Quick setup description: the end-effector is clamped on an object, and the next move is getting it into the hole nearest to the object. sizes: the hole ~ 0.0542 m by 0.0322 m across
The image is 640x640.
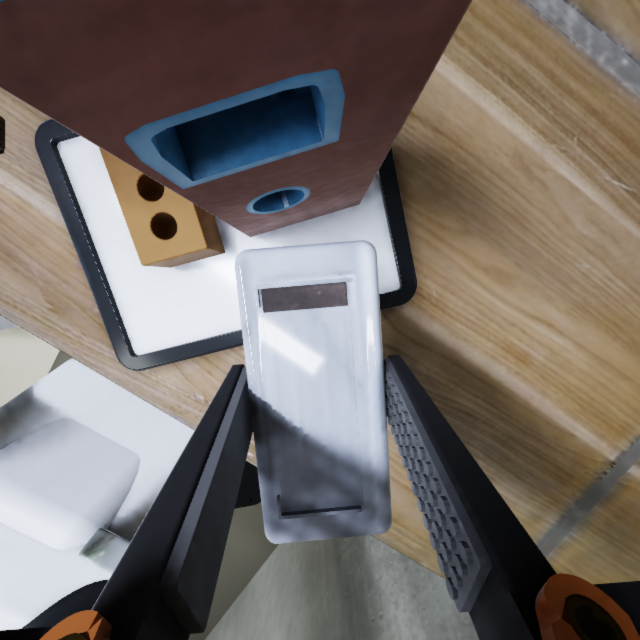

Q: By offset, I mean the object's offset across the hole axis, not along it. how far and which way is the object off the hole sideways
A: 9.2 mm right

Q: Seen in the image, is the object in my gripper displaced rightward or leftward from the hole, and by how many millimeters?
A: Rightward, 9.2 mm

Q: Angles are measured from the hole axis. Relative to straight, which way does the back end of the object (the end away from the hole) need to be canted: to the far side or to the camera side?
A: Far side

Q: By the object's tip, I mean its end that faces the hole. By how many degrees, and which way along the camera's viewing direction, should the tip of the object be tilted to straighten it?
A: 3° toward the camera

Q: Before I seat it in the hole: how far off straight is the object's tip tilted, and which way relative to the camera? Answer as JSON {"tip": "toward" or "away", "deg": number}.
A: {"tip": "away", "deg": 3}

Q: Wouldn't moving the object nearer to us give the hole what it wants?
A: Yes

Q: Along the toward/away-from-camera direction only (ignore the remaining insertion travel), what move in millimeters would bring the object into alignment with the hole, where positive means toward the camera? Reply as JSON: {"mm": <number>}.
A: {"mm": 7.6}

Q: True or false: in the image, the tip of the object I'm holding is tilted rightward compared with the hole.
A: True

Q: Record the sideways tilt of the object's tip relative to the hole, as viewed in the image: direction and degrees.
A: Right, 11°
